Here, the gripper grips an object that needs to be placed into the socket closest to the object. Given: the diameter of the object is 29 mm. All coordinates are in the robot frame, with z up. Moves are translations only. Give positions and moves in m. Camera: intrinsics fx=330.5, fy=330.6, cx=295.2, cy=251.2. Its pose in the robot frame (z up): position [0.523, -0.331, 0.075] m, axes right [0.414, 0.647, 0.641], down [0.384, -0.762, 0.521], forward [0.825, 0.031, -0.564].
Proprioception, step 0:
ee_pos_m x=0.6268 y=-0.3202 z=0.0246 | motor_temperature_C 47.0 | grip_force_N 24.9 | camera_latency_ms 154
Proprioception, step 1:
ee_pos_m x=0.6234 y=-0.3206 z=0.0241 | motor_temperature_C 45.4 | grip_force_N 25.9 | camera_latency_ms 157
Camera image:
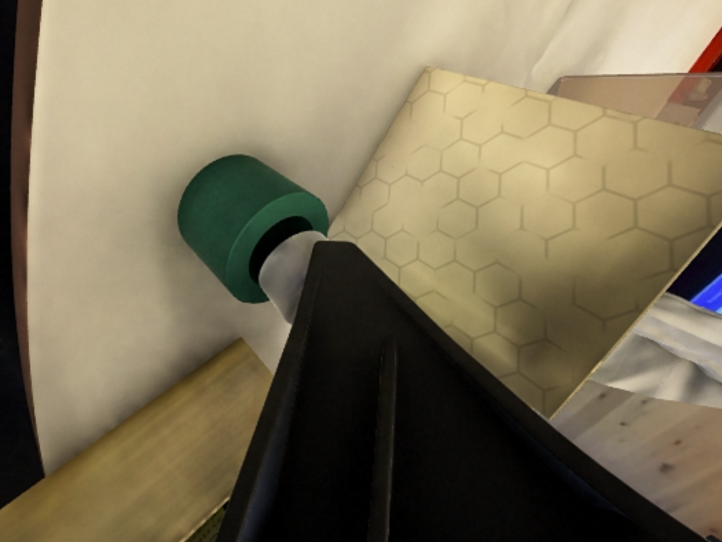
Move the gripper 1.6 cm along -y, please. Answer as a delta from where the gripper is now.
x=0.0000 y=-0.0160 z=0.0000
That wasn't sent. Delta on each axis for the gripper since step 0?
x=-0.0034 y=-0.0004 z=-0.0005
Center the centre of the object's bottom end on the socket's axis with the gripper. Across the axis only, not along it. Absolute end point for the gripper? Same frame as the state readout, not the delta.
x=0.6214 y=-0.3203 z=0.0241
